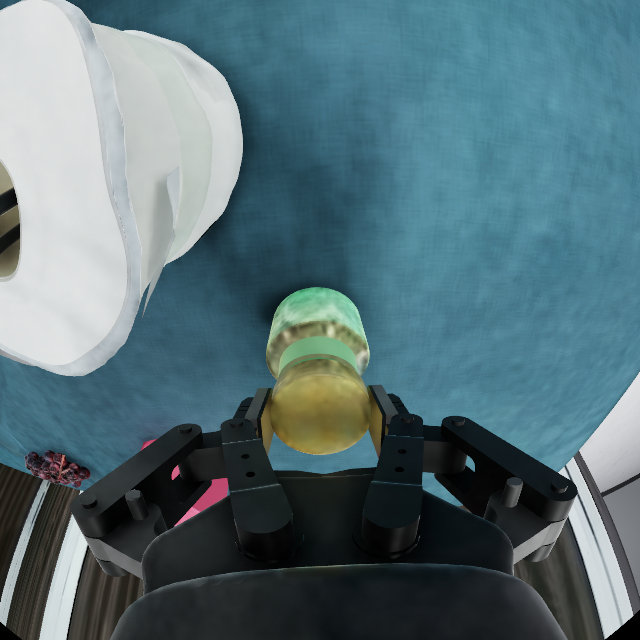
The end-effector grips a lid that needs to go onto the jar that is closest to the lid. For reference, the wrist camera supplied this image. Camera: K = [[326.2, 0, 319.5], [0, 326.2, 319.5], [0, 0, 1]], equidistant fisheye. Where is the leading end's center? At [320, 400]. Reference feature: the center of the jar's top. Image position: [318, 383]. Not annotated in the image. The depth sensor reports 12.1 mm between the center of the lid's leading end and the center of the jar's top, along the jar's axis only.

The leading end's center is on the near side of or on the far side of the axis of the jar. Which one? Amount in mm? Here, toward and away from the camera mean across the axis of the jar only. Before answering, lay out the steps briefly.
Leading end at [320, 400], jar at [318, 383]
Gap along the axis ≈ 12.1 mm
Pushed straight on, it lands at [319, 382]
Its miss has a component of 0.8 px to the near side
Scale that way ≈ 1.31 px/mm
Offset = 0.8 / 1.31 = 0.6 mm
Answer: 0.6 mm to the near side

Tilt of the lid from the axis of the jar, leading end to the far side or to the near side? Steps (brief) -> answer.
If it were straight, the lid would be seen about 50° from end-on
It's seen about 35° from end-on
Its back end leans 50 - 35 = 15° to the near side, so its leading end points to the far side
Answer: Far side

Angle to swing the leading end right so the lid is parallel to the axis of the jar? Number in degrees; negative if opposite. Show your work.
Leading end at [320, 400]
10 mm back along its center line: [320, 412]
If it were straight, that would be at [320, 416]
The difference has a component of 0.0 px left
At about 2.14 px/mm, that's 0.0 / 2.14 = 0.0 mm
Its back end leans asin(0.0 / 10) = 0° that way
Answer: 0

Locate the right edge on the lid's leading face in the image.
[367, 398]

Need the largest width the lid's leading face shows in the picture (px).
95

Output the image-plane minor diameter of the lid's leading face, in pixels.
77

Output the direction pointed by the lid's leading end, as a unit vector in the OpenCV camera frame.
[-0.02, -0.36, 0.93]

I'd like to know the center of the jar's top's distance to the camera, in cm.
17.0 cm
